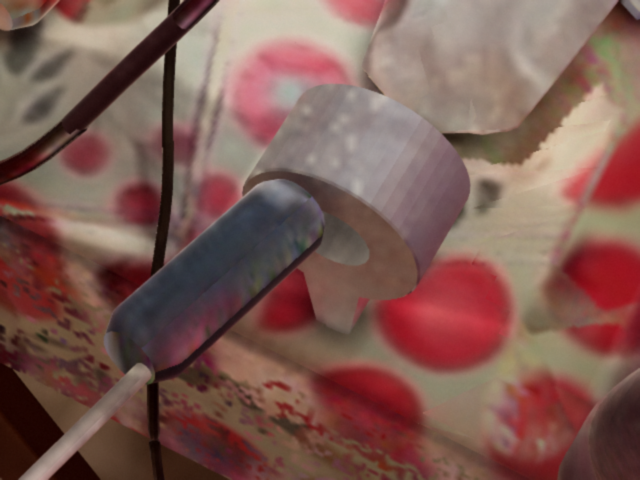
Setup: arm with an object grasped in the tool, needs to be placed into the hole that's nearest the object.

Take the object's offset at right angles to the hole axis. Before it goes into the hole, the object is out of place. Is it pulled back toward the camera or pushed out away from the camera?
Pulled back
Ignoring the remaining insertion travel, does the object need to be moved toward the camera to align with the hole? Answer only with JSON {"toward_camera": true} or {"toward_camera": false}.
{"toward_camera": false}
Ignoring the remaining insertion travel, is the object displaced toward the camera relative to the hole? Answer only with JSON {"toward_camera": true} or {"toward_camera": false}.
{"toward_camera": true}
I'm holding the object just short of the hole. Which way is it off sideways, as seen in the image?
Left.
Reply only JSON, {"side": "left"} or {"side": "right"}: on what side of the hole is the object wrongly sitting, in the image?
{"side": "left"}
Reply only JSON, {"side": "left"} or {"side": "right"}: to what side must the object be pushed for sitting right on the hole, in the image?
{"side": "right"}
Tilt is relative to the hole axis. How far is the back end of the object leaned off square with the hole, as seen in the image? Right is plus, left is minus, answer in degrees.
-13°
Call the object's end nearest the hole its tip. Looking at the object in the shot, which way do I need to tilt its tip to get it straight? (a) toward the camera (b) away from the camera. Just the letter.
a
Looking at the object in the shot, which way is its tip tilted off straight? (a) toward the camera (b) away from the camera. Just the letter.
b
